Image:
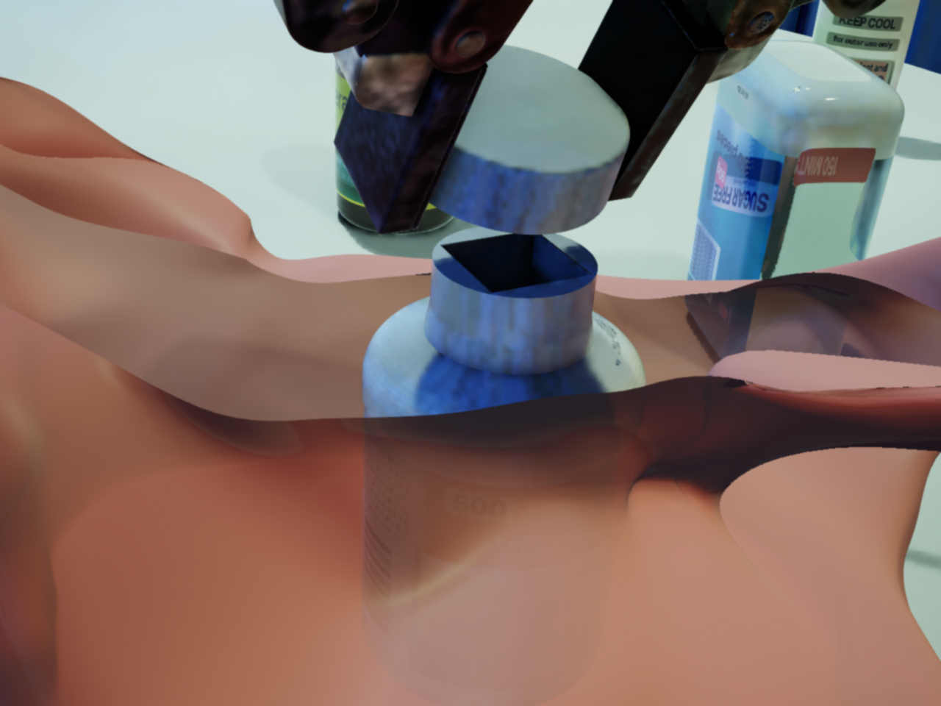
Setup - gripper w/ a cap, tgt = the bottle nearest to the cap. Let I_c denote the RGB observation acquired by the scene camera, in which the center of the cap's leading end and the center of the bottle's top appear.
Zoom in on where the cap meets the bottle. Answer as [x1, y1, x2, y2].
[300, 50, 720, 470]
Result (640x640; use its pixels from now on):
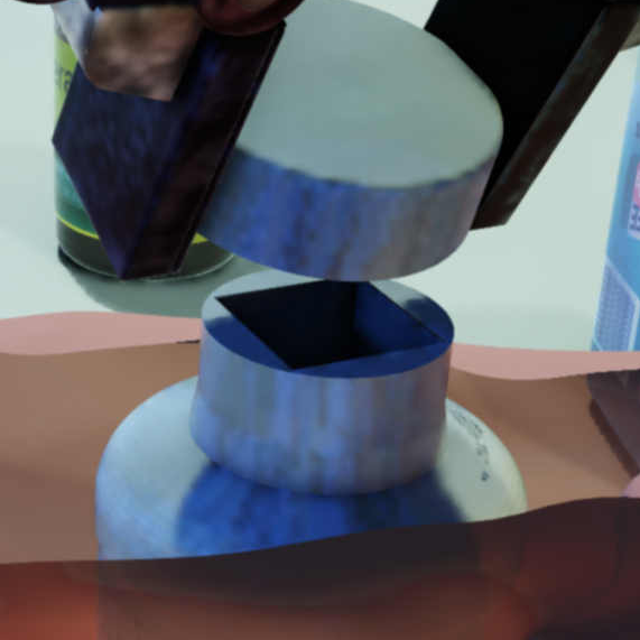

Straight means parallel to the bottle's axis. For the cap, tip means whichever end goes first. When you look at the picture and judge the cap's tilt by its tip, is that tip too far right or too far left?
The tip is too far left.

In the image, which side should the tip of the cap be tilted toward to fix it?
Right

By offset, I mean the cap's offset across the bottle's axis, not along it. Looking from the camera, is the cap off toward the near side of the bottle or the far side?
Near side

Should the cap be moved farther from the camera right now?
Yes

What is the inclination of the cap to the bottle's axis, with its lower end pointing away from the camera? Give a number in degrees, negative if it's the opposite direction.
12

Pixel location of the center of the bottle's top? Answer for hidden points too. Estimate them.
(327, 318)

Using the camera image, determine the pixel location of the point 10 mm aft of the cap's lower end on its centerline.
(327, 97)

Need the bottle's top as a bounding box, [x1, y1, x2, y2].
[201, 266, 454, 378]

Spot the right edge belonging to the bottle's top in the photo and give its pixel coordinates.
(455, 329)

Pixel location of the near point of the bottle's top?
(324, 377)

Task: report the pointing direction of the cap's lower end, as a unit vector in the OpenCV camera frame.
[-0.22, 0.71, 0.67]

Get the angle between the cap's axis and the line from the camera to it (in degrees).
57 degrees

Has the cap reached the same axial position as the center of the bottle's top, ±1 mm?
No

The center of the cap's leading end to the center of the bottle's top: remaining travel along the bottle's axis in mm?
20.7 mm

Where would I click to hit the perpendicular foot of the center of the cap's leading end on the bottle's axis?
(341, 158)

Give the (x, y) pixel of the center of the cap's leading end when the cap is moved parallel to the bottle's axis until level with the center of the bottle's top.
(293, 334)

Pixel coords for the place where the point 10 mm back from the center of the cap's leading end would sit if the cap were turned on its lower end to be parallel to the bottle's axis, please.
(312, 86)
